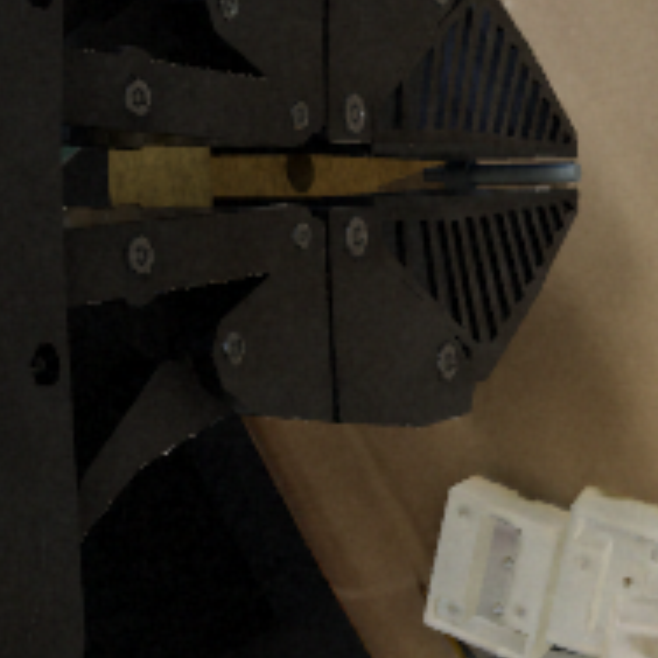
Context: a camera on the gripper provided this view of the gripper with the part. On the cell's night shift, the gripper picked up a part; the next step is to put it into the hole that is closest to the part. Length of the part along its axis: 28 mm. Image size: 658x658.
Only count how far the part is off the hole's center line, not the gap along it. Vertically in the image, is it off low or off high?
Low

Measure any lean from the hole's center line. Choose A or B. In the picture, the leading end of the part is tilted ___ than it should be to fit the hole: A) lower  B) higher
B

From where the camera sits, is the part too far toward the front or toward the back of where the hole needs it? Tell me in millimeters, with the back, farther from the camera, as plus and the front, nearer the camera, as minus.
-2 mm

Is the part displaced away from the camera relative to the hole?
No

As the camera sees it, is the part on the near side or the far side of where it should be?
the near side
